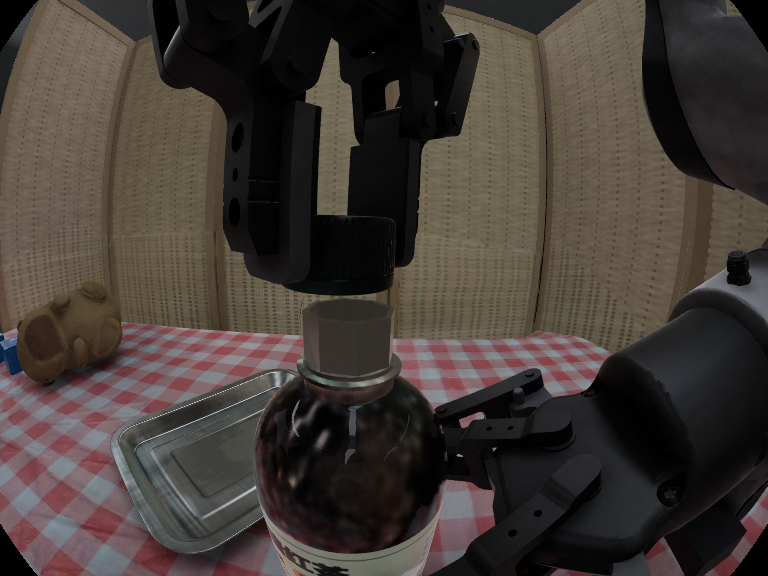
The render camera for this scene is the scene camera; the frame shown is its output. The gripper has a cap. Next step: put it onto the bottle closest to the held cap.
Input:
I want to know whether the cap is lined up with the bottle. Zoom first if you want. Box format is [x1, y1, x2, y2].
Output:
[230, 160, 450, 380]
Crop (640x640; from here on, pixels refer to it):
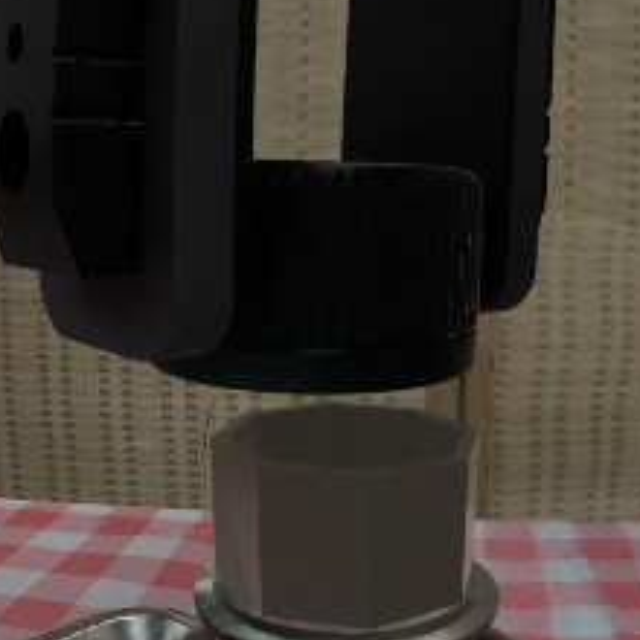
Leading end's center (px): [311, 356]
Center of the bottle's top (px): [347, 432]
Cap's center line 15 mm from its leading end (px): [315, 190]
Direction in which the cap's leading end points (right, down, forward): [-0.05, 0.98, 0.21]
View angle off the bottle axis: 74°
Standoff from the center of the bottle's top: 6.4 mm
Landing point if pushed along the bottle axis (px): [310, 424]
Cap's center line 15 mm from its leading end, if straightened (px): [314, 190]
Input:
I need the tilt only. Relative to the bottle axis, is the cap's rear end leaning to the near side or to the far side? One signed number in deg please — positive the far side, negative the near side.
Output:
-1
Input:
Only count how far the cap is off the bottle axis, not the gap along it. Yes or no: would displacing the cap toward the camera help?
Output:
Yes
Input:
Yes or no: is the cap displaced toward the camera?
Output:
No
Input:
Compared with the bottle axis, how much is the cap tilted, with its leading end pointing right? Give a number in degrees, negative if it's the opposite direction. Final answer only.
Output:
0
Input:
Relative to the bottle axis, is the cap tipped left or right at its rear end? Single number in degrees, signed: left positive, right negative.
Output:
0
